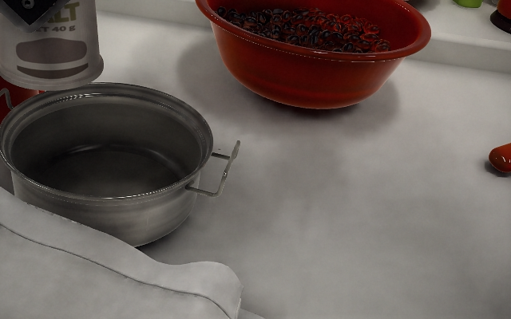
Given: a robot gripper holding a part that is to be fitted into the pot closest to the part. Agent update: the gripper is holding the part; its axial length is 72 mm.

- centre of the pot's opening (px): (109, 132)
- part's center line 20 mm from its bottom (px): (48, 24)
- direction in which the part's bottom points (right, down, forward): [-0.13, 0.81, 0.57]
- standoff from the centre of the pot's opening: 28.0 mm
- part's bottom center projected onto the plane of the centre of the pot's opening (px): (54, 119)
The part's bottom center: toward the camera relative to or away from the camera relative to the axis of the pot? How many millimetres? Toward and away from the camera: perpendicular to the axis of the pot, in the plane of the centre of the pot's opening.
away, 12.5 mm
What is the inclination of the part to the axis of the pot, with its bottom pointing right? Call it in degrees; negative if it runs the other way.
+1
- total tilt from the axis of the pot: 1°
